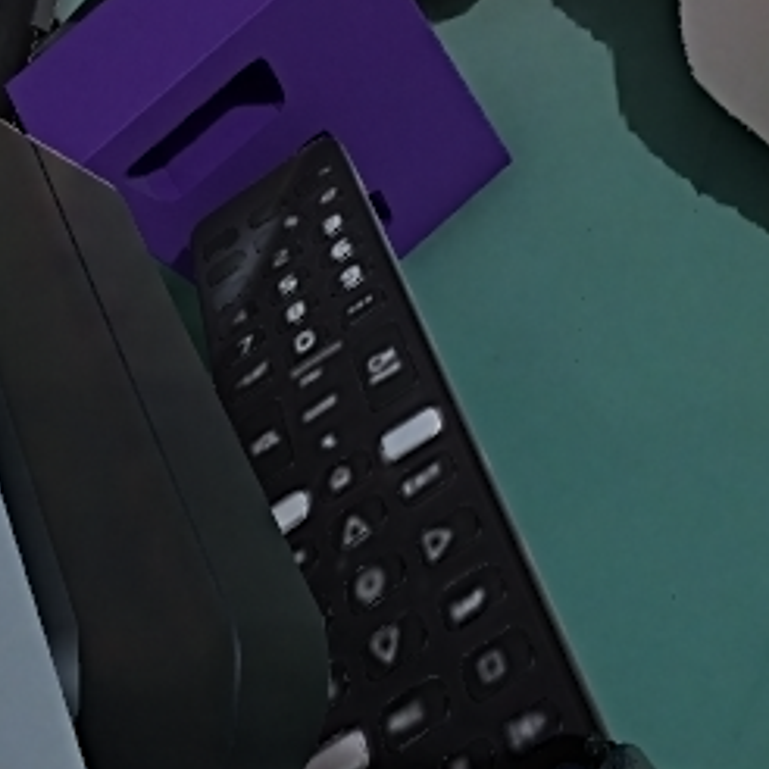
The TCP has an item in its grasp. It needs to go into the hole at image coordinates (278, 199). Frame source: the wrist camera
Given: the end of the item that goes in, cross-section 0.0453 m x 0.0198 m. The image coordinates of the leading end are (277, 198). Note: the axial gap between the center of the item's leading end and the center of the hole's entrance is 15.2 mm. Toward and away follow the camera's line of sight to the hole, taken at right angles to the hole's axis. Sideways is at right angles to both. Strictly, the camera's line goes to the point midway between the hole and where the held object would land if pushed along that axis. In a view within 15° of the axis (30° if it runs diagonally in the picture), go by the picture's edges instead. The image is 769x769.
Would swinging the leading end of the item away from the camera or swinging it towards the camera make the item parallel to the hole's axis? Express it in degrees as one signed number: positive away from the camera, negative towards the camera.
-15
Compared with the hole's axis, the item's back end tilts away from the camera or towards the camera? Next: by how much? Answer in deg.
Towards, 15 deg
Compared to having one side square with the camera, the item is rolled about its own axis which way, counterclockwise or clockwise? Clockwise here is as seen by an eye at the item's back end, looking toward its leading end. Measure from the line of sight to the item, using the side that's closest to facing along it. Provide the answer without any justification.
Counterclockwise
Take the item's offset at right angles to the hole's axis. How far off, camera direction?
18.9 mm too close to the camera.
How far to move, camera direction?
18.9 mm away from the camera.
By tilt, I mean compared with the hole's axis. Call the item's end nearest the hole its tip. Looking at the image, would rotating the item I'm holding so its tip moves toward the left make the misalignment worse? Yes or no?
No
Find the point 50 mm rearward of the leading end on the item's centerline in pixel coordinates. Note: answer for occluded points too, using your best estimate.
(320, 336)
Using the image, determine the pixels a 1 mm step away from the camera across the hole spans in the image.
2.3
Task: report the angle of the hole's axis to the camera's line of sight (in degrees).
51 deg
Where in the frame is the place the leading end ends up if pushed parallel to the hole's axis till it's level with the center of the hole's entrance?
(250, 163)
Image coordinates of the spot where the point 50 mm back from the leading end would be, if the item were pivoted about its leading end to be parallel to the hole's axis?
(382, 341)
